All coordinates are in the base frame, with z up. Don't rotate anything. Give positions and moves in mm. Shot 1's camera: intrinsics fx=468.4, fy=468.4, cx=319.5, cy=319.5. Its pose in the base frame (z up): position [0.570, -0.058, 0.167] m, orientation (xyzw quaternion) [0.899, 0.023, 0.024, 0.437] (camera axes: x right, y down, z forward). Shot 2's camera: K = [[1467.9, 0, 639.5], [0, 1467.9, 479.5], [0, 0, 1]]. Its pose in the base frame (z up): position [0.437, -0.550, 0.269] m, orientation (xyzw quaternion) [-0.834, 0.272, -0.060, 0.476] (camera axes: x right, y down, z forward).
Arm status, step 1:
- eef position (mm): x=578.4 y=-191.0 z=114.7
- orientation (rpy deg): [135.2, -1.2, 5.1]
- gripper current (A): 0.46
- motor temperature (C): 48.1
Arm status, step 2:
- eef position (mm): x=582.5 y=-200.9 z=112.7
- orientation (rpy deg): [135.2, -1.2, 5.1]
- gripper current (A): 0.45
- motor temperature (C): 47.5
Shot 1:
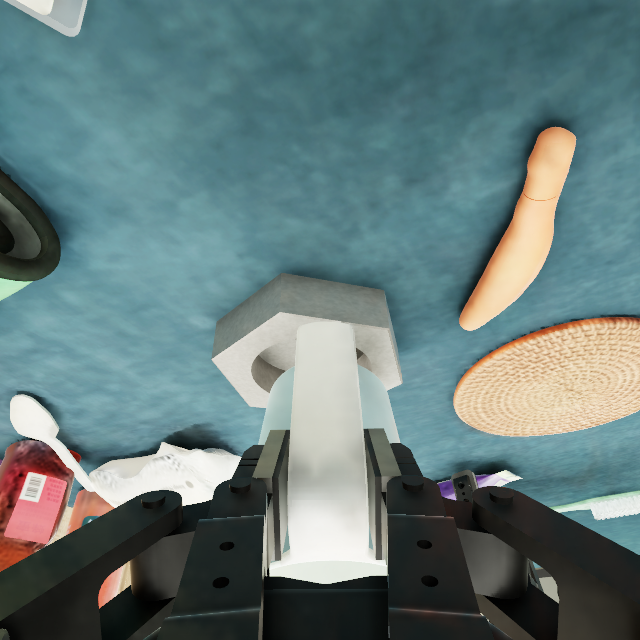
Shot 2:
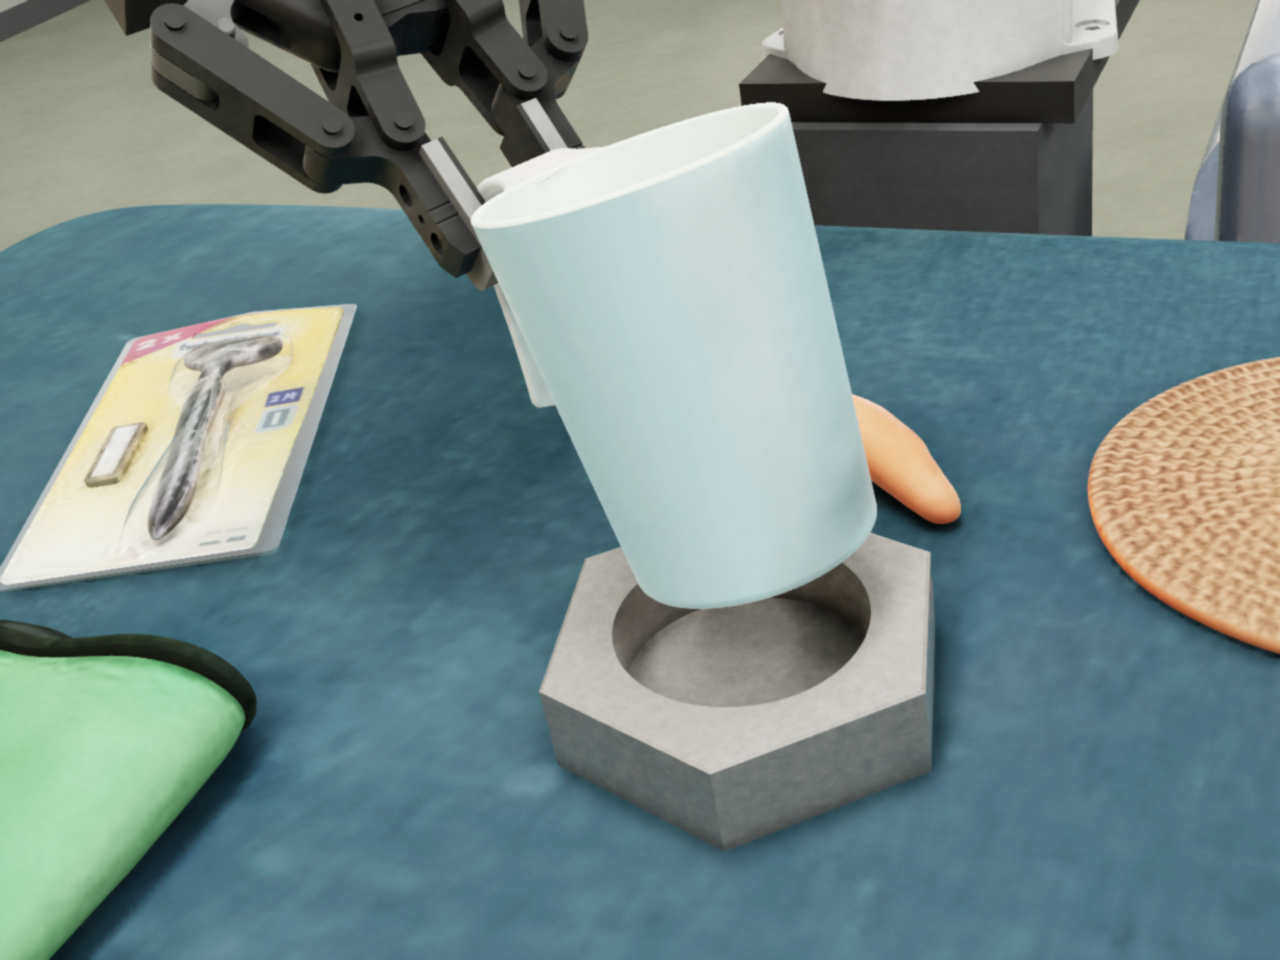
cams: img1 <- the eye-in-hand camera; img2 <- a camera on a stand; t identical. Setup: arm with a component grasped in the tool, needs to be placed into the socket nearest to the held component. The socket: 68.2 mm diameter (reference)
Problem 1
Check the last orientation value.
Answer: [135.2, -1.2, 5.1]
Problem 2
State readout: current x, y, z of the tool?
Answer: x=582.5 y=-200.9 z=112.7
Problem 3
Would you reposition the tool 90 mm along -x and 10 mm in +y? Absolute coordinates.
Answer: x=492.5 y=-190.9 z=112.7
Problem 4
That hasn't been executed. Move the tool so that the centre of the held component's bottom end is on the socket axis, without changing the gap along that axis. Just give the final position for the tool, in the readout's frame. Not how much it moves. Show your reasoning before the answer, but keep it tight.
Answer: Now at x=582.5 y=-200.9 z=112.7
Move by x=-8.9 y=-0.8 z=0.0
x: 582.5 - 8.9 = 573.6
y: -200.9 - 0.8 = -201.7
z: 112.7 + 0.0 = 112.7
Answer: x=573.6 y=-201.7 z=112.7
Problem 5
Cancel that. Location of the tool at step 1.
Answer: x=578.4 y=-191.0 z=114.7
